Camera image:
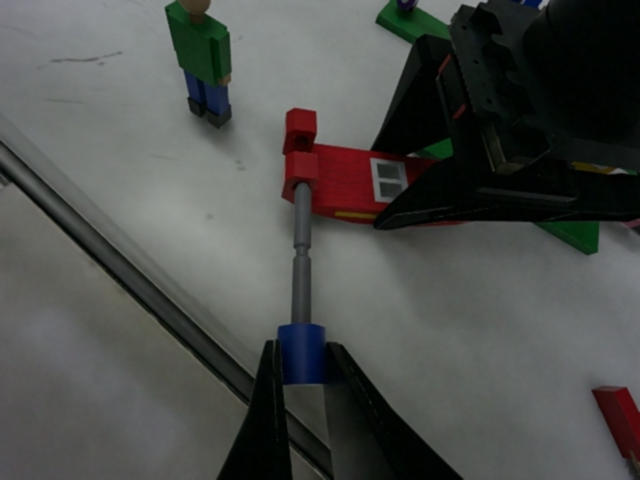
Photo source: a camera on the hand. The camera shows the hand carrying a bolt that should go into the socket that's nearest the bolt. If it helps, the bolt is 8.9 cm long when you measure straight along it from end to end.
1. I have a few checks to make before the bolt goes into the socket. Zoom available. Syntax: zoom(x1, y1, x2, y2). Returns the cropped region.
zoom(230, 100, 370, 240)
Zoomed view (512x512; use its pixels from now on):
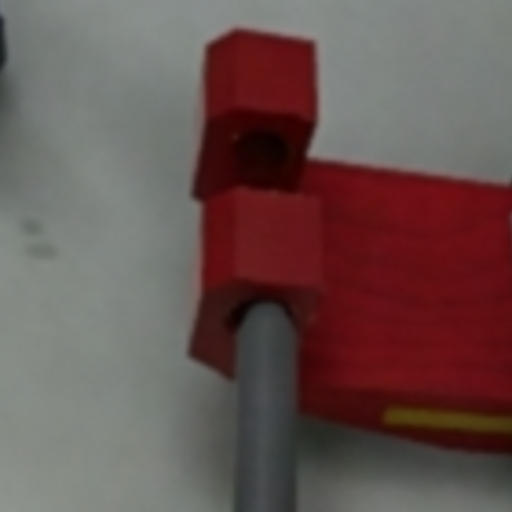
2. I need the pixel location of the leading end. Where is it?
(267, 312)
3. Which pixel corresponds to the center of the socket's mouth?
(260, 153)
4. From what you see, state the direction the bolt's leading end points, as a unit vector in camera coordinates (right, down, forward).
[-0.02, -0.88, 0.47]
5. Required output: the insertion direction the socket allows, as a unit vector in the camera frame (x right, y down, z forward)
[-0.03, -0.93, 0.36]
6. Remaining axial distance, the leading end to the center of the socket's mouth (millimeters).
30 mm
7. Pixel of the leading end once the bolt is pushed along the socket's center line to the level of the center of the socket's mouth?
(265, 137)
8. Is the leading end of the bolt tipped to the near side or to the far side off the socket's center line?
far side
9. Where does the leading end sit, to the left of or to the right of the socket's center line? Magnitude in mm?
right, 1 mm
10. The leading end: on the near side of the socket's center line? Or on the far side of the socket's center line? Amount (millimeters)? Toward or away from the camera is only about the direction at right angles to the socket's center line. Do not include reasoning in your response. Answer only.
near side, 4 mm
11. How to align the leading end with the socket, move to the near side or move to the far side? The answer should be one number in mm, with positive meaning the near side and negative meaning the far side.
-4
